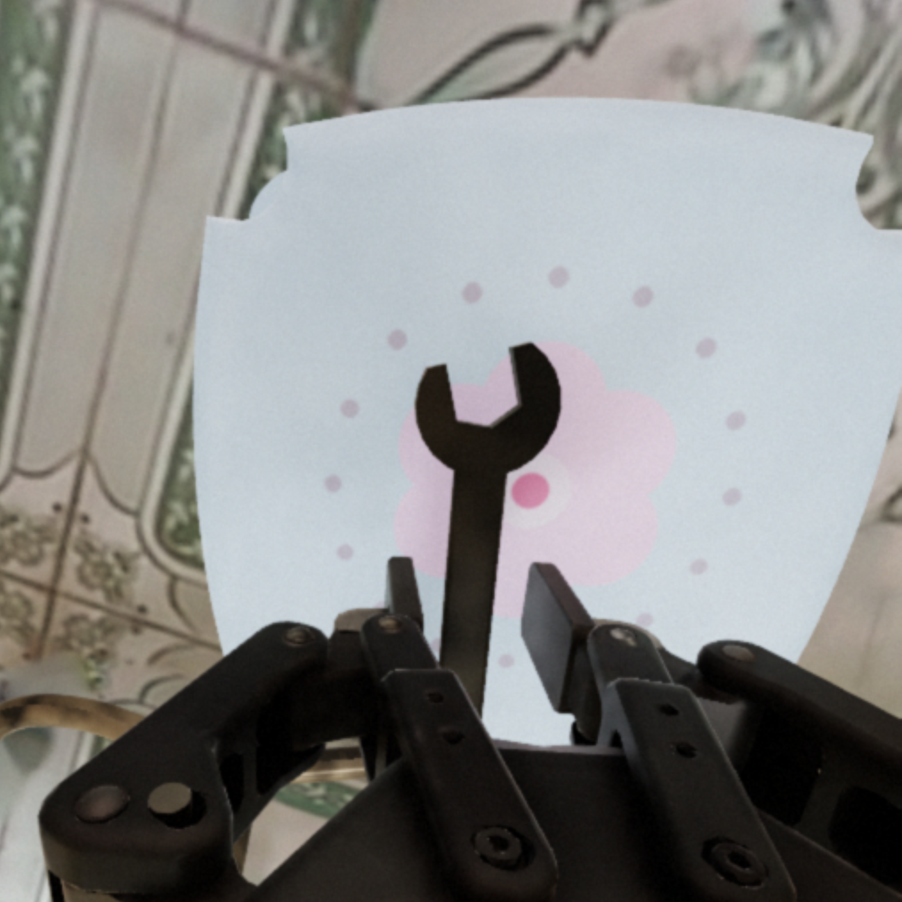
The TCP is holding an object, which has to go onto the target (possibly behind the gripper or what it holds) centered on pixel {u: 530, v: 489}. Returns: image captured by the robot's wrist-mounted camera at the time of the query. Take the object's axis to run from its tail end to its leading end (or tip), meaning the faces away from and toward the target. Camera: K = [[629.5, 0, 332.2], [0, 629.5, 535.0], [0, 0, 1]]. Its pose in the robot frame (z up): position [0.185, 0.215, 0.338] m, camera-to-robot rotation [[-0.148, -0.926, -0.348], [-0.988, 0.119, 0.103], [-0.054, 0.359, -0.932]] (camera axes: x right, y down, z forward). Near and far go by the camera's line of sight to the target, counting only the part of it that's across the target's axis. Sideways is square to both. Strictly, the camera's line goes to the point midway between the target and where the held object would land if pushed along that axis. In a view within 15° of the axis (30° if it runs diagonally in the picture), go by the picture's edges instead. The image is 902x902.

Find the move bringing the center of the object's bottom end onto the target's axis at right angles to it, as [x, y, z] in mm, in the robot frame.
[20.4, -25.6, 0.0]

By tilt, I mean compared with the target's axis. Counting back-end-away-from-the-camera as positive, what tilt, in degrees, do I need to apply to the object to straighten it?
3 degrees

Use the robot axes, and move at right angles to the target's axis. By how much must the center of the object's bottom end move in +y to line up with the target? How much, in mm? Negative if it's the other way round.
-25.6

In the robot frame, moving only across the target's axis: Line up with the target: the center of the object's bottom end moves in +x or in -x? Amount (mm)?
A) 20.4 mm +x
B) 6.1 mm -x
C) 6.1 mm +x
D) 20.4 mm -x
A

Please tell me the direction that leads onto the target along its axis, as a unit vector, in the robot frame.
[0.00, 0.00, -1.00]

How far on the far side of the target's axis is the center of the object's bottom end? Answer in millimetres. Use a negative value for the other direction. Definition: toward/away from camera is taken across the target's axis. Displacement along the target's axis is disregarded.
9.6

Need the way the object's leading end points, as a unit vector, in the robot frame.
[-0.07, 0.01, -1.00]

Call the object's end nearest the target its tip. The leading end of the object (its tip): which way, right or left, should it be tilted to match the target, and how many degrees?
Right, 2°

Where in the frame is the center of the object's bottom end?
x=468, y=613

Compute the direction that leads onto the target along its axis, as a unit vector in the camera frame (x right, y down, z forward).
[0.05, -0.36, 0.93]

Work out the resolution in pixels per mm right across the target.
3.4

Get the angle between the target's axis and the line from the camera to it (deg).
22

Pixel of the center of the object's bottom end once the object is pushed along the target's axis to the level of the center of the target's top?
x=451, y=559

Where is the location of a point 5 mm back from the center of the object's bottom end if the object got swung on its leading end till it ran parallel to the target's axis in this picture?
x=471, y=622
